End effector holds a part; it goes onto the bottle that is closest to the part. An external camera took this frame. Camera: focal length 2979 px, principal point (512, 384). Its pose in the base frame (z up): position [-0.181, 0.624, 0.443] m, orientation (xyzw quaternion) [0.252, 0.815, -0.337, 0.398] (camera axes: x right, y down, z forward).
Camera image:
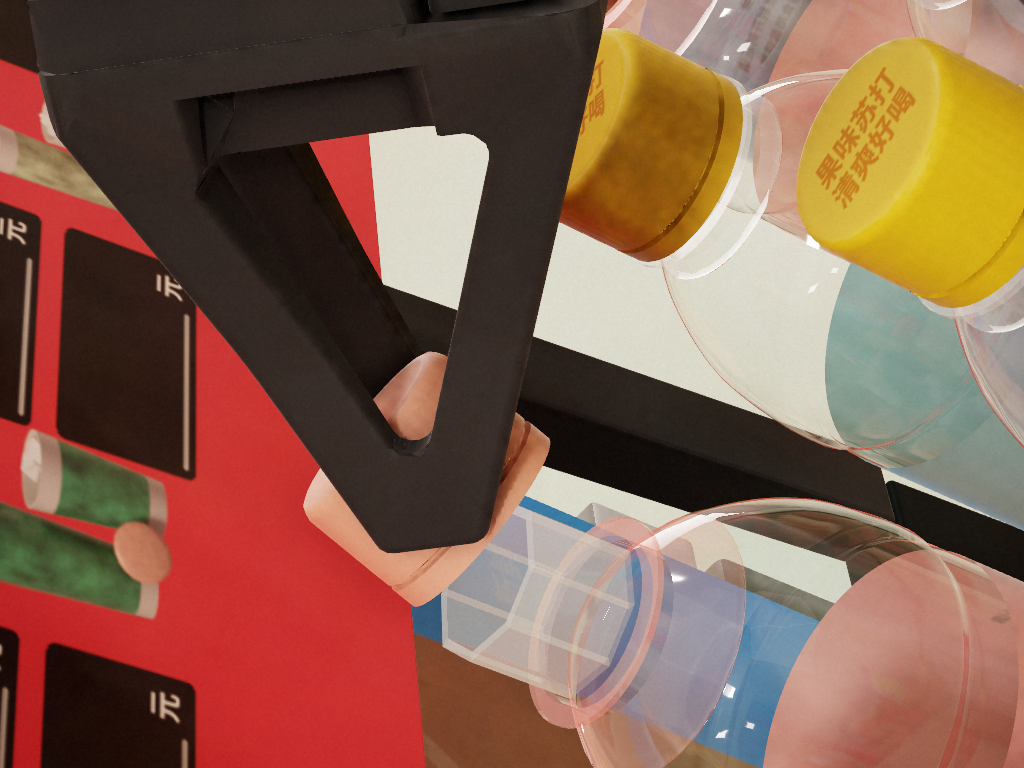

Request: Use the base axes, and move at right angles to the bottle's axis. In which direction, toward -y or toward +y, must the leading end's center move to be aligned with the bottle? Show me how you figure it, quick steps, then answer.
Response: Move toward the bottom of the picture ≈ 7.3 mm, along [0.81, 0.59, 0.00]
Move further from the camera ≈ 7.0 mm, along [0.59, -0.81, 0.00]
y: 7.3 × 0.59 + 7.0 × -0.81 = -1.4 mm
=> -y
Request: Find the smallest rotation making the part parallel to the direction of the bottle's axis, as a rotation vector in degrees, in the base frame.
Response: [-23, 5, 0]
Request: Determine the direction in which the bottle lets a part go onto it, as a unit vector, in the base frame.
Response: [0.00, 0.00, -1.00]
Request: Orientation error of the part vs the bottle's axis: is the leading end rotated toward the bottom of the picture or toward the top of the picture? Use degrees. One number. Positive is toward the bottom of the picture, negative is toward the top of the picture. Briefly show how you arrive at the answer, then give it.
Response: Leading end at (480, 521)
10 mm back along its center line: (424, 475)
If it were straight, that would be at (419, 497)
The difference has a component of 21.6 px toward the top of the picture
At about 7.35 px/mm, that's 21.6 / 7.35 = 2.9 mm
Its tail end leans asin(2.9 / 10) = 17° that way, so its leading end points toward the bottom of the picture
=> +17
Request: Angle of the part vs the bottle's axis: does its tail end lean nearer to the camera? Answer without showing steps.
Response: no
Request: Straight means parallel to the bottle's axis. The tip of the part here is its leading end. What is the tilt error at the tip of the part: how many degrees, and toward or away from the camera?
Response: 16° toward the camera
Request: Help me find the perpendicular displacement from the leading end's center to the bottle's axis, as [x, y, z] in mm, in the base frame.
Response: [10.0, -1.3, 0.0]
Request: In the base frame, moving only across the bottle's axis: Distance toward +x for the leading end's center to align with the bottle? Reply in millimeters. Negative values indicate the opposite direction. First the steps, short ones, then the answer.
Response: Move toward the bottom of the picture ≈ 7.3 mm, along [0.81, 0.59, 0.00]
Move further from the camera ≈ 7.0 mm, along [0.59, -0.81, 0.00]
x: 7.3 × 0.81 + 7.0 × 0.59 = 10.0 mm
=> +10.0
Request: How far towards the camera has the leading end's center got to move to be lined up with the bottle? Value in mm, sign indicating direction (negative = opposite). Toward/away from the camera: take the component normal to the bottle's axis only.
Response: -7.0
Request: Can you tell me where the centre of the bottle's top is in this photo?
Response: (486, 579)
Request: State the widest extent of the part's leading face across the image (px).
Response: 215
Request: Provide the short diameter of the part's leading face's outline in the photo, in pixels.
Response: 40
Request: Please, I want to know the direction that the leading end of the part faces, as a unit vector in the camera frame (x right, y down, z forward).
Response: [0.76, 0.63, 0.17]
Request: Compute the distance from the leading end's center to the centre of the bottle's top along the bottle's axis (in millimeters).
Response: 8.0
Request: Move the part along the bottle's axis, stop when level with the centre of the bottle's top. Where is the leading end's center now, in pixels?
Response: (527, 540)
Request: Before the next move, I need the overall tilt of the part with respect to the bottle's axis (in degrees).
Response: 23
